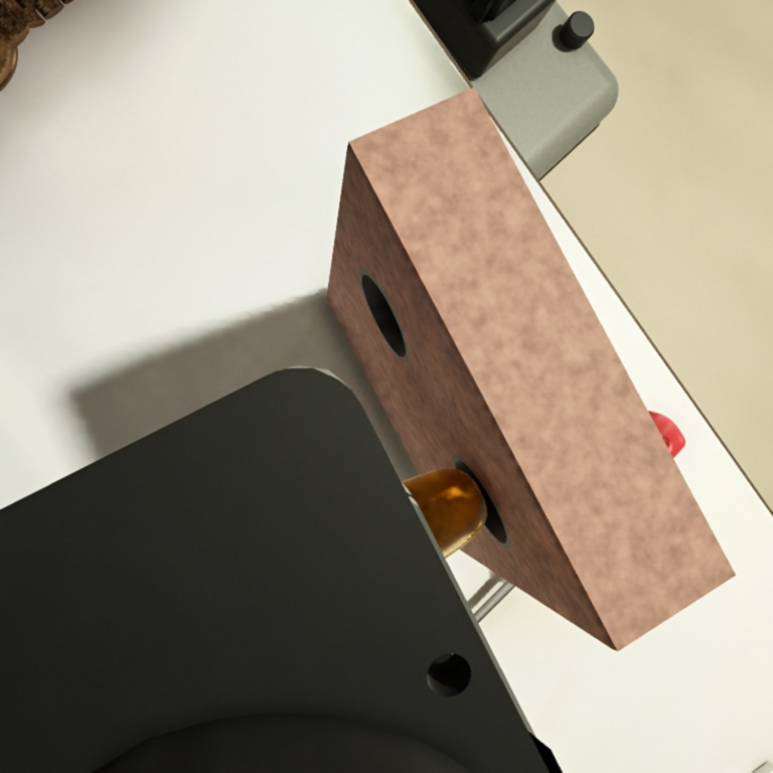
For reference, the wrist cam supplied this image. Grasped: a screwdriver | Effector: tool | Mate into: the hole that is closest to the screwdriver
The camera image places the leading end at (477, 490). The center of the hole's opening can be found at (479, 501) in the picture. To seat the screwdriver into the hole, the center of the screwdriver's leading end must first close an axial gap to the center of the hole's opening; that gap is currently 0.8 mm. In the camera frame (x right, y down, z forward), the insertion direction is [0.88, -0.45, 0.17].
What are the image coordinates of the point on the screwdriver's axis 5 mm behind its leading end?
(461, 499)

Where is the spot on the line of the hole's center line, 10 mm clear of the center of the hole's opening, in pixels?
(448, 518)

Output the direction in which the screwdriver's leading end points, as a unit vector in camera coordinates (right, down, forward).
[0.88, -0.44, 0.14]

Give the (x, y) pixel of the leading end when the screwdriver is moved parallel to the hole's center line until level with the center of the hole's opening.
(480, 489)

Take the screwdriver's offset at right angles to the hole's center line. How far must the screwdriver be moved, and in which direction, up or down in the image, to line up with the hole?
2.6 mm down

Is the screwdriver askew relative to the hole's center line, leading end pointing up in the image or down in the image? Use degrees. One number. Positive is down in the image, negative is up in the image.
0.9

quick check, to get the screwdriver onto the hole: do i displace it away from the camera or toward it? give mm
away from the camera, 7.7 mm

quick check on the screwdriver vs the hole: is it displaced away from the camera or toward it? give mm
toward the camera, 7.7 mm
